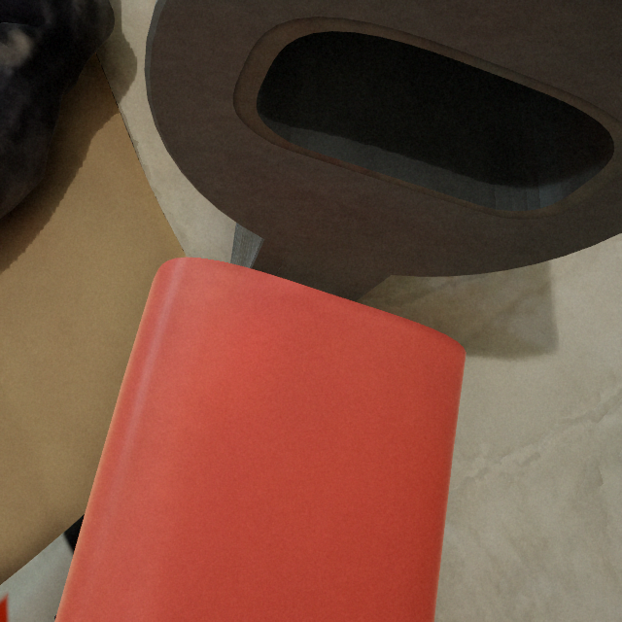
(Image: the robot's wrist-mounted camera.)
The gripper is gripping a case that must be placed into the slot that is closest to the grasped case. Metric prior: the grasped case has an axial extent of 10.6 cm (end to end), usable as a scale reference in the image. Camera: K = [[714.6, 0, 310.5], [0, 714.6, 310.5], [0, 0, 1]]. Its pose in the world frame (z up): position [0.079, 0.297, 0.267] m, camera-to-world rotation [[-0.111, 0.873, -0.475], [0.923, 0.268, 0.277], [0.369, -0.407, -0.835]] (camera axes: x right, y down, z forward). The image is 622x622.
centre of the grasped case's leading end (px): (312, 320)
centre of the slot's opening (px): (439, 130)
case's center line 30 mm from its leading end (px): (266, 555)
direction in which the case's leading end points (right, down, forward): [0.17, -0.87, 0.46]
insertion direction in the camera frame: [0.07, -0.88, 0.46]
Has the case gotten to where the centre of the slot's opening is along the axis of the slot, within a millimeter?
no
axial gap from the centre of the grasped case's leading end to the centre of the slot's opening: 16 mm
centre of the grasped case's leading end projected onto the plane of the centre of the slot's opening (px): (320, 218)
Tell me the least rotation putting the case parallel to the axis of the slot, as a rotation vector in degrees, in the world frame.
[0, -2, 6]
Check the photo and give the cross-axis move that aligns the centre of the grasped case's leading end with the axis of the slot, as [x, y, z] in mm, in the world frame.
[-0.3, 5.7, 23.0]
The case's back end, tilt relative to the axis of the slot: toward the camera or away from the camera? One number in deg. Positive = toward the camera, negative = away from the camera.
0.9
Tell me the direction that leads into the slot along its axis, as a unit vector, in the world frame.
[-1.00, -0.04, 0.00]
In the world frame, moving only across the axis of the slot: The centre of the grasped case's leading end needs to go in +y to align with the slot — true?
yes
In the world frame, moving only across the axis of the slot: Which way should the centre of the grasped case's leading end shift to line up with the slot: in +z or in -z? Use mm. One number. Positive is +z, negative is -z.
23
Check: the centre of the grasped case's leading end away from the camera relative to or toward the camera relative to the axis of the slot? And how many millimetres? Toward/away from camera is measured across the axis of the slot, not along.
away, 18 mm
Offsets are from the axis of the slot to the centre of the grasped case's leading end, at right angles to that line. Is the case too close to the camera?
No.
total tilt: 6.0°
